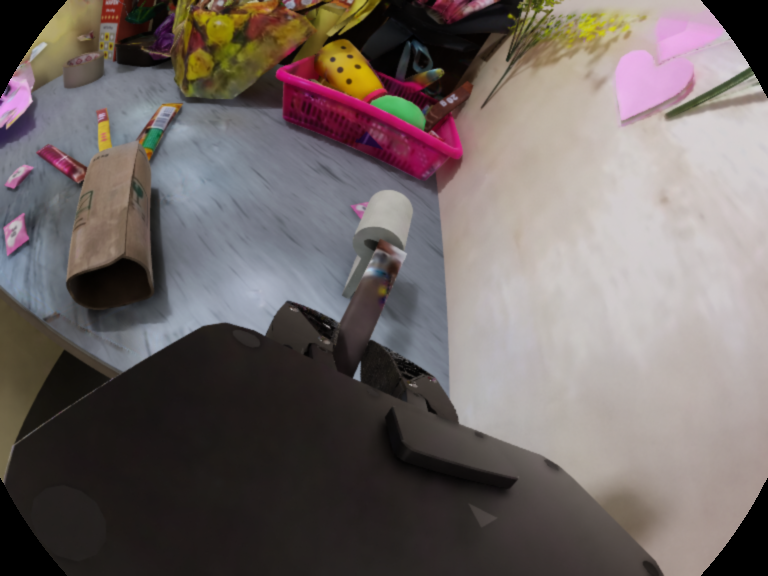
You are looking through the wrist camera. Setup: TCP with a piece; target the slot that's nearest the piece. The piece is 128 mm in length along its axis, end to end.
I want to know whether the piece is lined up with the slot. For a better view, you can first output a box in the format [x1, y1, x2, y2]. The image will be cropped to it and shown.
[320, 200, 480, 360]
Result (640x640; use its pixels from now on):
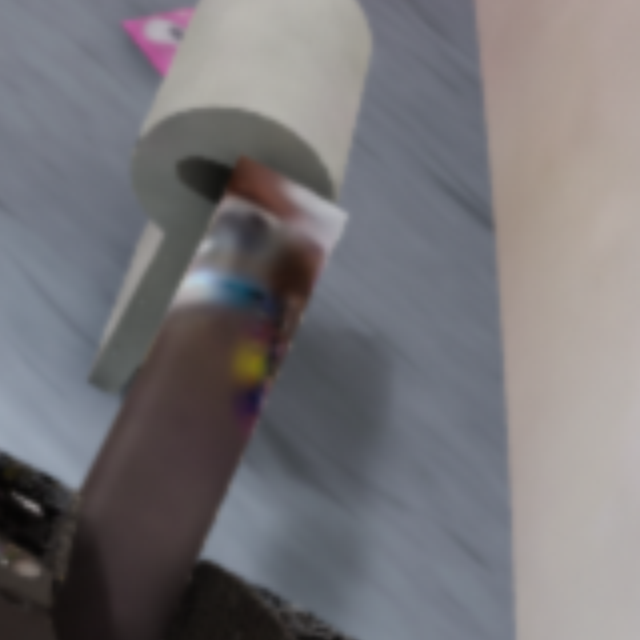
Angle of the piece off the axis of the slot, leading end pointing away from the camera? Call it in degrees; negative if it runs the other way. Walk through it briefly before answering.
If it were straight, the piece would be seen about 41° from end-on
It's seen about 53° from end-on
Its tail end leans 53 - 41 = 12° away from the camera, so its leading end points towards the camera
=> -12
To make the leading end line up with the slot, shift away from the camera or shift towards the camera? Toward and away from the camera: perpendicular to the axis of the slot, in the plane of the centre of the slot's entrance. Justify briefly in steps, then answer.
Leading end at [295, 184], slot at [231, 189]
Gap along the axis ≈ 2.7 mm
Pushed straight in, it lands at [298, 174]
Its miss has a component of 33.7 px towards the camera
Scale that way ≈ 4.09 px/mm
Offset = 33.7 / 4.09 = 8.2 mm
=> away
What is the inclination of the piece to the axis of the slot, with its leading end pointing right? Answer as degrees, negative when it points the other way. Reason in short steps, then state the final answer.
Leading end at [295, 184]
50 mm back along its center line: [187, 417]
If it were straight, that would be at [238, 399]
The difference has a component of 43.3 px left
At about 6.54 px/mm, that's 43.3 / 6.54 = 6.6 mm
Its tail end leans asin(6.6 / 50) = 8° that way, so its leading end points right
=> 8
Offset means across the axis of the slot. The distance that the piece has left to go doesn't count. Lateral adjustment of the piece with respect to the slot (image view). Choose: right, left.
Left
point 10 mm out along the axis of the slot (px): [219, 225]
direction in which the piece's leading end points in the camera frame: [0.36, -0.80, 0.48]
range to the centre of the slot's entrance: 21.8 cm
